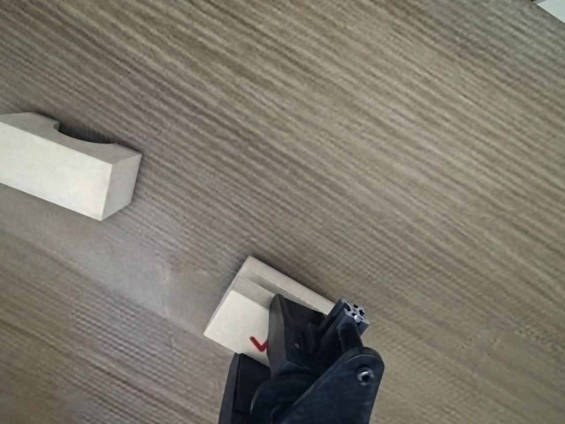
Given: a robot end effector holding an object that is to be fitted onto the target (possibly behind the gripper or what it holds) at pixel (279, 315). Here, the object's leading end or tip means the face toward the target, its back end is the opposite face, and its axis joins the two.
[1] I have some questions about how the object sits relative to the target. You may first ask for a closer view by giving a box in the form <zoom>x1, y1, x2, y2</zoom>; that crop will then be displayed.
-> <zoom>200, 224, 400, 424</zoom>
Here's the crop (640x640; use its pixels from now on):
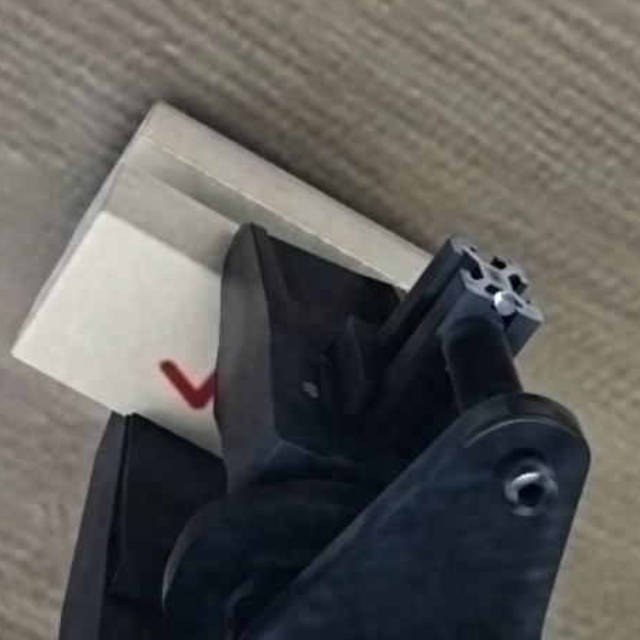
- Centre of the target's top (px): (255, 292)
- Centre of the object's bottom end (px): (247, 322)
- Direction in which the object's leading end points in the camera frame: [0.11, -0.33, 0.94]
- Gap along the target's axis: 13 mm
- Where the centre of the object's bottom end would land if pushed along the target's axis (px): (257, 277)
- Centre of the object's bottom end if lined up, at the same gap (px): (244, 338)
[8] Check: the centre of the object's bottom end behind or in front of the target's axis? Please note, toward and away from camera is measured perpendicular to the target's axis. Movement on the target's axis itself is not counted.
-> In front
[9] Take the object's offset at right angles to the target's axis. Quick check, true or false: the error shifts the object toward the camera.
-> True
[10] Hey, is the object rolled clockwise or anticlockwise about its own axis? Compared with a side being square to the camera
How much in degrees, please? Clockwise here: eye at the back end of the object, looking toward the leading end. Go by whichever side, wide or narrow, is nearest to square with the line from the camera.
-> Clockwise, 20°
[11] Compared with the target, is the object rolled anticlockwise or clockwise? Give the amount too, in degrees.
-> 0°
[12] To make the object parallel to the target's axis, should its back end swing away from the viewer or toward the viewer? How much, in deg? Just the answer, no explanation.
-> Toward, 1°
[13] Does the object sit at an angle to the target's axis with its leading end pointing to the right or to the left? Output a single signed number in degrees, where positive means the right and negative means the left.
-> -1
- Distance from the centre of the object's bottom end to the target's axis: 3 mm
